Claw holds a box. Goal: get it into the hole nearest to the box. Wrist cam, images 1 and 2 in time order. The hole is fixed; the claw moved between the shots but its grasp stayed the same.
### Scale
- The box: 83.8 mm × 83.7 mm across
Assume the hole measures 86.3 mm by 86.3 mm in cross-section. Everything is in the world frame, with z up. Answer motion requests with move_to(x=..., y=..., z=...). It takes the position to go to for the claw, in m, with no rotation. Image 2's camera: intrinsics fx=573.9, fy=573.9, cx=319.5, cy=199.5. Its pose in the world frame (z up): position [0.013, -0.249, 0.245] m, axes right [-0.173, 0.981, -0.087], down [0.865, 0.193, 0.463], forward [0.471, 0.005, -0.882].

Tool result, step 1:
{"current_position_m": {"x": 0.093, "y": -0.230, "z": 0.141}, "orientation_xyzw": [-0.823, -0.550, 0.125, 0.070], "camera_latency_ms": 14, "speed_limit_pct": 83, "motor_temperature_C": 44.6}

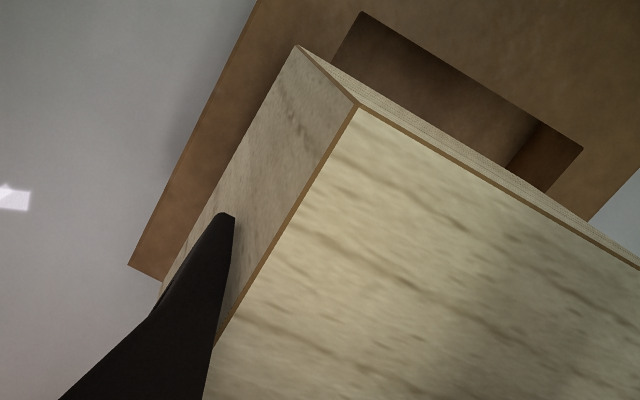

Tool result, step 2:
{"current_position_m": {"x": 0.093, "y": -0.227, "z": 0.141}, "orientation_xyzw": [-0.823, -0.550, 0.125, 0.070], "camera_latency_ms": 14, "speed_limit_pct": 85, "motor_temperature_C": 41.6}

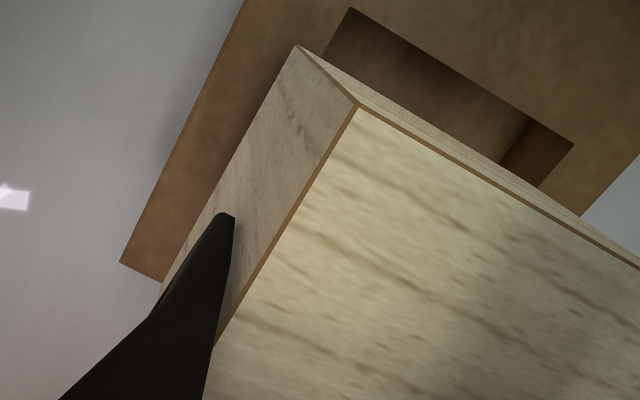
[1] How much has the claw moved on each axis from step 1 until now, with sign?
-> {"x": 0.000, "y": 0.003, "z": 0.000}
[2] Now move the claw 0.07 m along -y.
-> move_to(x=0.093, y=-0.297, z=0.141)
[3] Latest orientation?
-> [-0.823, -0.550, 0.125, 0.070]
